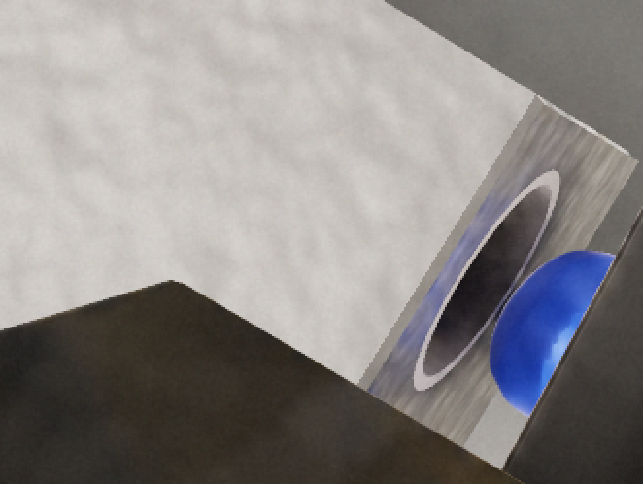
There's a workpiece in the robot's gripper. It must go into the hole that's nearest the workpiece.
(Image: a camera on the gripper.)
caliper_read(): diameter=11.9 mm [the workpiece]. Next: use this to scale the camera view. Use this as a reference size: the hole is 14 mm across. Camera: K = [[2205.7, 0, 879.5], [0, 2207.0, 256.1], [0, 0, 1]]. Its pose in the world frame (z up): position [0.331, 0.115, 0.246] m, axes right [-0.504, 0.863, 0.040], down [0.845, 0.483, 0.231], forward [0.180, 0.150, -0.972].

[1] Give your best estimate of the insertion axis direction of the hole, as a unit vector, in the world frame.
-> [0.00, -0.98, -0.21]

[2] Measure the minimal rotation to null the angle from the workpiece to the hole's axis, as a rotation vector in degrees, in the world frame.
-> [-21, 0, -1]

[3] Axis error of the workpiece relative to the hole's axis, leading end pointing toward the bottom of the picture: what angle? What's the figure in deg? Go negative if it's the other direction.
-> -4

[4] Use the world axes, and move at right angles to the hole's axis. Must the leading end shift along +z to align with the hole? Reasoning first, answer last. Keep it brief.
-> Move toward the bottom of the picture ≈ 0.0 mm, along [0.96, -0.06, 0.27]
Move to the far side ≈ -7.3 mm, along [0.28, 0.20, -0.94]
z: 0.0 × 0.27 + -7.3 × -0.94 = 6.9 mm
Answer: yes

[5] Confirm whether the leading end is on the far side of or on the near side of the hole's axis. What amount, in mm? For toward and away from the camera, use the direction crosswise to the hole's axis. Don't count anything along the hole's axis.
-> 7.3 mm to the far side

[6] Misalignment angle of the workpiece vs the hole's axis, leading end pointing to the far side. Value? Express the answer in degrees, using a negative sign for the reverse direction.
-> 20

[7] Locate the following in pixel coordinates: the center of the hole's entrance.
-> (488, 280)

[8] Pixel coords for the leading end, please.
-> (542, 313)

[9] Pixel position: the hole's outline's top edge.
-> (549, 185)

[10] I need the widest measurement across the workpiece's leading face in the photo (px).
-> 172

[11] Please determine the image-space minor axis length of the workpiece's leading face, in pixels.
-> 87

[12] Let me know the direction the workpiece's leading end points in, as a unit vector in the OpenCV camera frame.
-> [-0.76, -0.51, 0.41]

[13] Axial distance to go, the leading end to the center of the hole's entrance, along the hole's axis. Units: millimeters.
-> 2.7 mm

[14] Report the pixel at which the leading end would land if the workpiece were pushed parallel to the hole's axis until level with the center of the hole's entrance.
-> (507, 292)
